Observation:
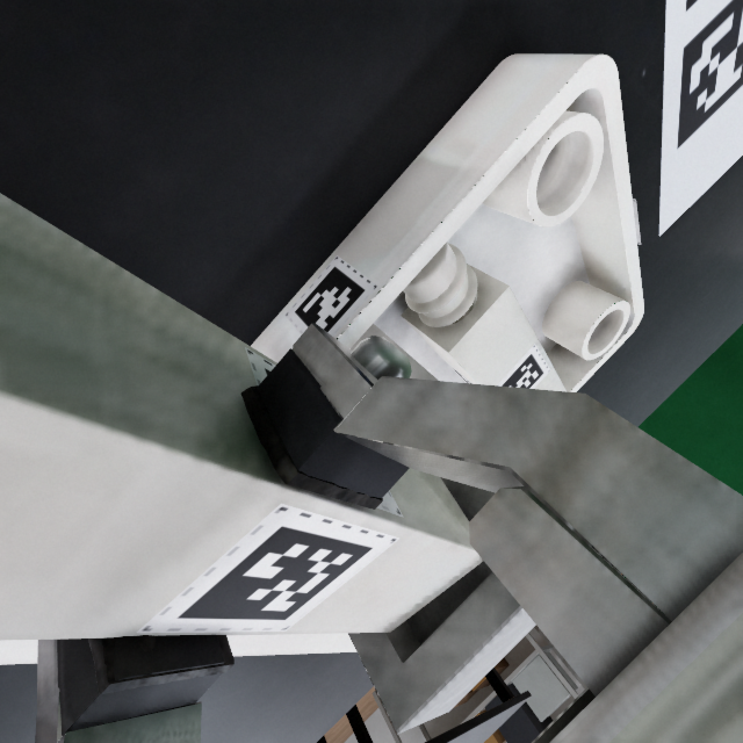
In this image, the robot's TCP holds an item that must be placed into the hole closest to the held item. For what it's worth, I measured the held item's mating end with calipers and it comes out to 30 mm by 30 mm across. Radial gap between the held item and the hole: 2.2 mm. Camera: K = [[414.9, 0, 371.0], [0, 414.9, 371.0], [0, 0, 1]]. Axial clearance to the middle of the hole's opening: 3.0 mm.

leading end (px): (408, 535)
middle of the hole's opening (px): (410, 547)
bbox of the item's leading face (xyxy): [344, 452, 491, 633]
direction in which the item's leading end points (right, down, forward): [0.57, 0.43, 0.70]
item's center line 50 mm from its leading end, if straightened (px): (257, 495)
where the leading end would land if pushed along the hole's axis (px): (414, 537)

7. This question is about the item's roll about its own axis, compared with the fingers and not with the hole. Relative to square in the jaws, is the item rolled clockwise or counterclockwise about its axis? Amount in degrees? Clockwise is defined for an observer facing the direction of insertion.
clockwise, 8.1 degrees

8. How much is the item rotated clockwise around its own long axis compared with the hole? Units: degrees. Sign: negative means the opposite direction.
7.7

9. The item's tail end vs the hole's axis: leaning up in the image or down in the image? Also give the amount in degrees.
up, 1.0 degrees

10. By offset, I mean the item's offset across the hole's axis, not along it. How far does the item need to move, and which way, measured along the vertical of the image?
2.6 mm toward the bottom

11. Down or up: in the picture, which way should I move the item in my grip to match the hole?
down

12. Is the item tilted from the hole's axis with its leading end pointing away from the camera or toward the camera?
toward

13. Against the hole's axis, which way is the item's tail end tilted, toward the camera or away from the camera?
away

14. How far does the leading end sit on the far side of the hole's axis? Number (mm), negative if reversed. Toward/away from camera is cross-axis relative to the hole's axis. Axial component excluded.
-0.5
